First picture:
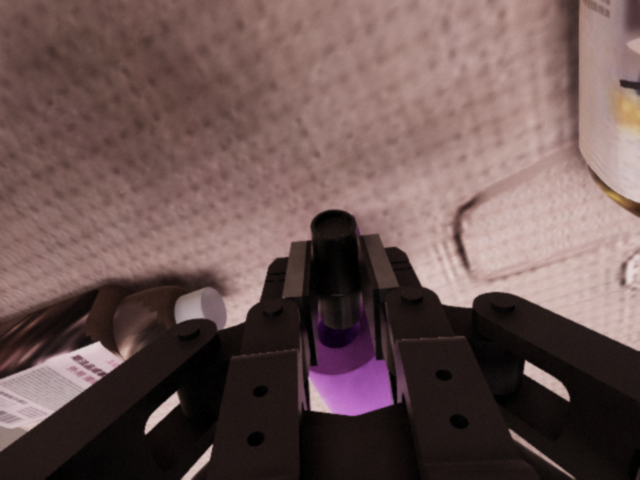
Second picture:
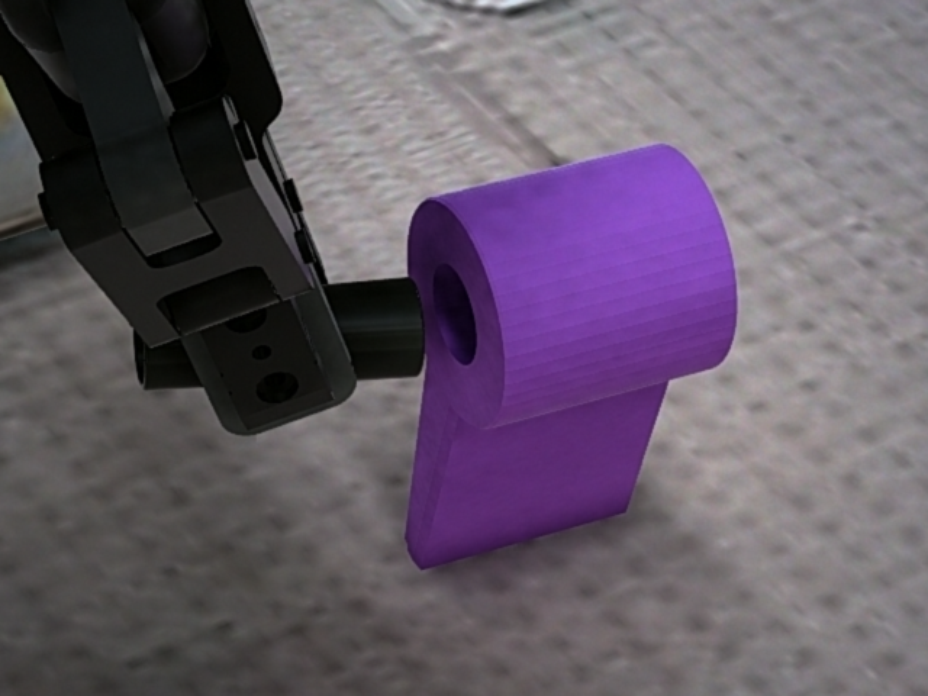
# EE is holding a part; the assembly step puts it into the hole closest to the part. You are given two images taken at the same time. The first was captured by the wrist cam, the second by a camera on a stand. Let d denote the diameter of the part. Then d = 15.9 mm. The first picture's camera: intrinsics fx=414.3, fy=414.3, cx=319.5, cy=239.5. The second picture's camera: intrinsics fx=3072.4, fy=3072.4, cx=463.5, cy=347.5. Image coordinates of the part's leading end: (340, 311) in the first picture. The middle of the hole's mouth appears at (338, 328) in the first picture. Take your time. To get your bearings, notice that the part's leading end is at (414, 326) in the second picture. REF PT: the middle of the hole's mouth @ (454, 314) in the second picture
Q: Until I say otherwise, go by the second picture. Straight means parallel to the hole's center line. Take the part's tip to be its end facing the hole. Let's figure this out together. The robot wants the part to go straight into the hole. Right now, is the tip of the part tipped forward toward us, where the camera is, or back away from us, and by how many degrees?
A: Forward toward us, 7 degrees.
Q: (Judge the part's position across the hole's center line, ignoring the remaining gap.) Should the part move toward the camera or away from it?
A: toward
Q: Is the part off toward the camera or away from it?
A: away
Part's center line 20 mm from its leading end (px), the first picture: (337, 276)
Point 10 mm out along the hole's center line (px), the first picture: (330, 312)
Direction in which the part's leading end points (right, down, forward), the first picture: [0.08, 0.71, 0.70]
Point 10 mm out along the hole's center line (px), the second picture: (396, 328)
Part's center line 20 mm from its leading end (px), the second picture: (289, 336)
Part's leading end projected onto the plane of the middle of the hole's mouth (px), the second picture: (446, 318)
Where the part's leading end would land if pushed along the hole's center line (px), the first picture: (344, 319)
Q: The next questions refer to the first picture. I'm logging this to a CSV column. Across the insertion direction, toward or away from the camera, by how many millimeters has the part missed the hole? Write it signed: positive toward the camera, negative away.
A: -2.4
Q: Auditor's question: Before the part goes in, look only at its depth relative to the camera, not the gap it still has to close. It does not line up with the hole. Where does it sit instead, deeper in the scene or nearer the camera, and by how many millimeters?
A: Deeper in the scene, 2.4 mm
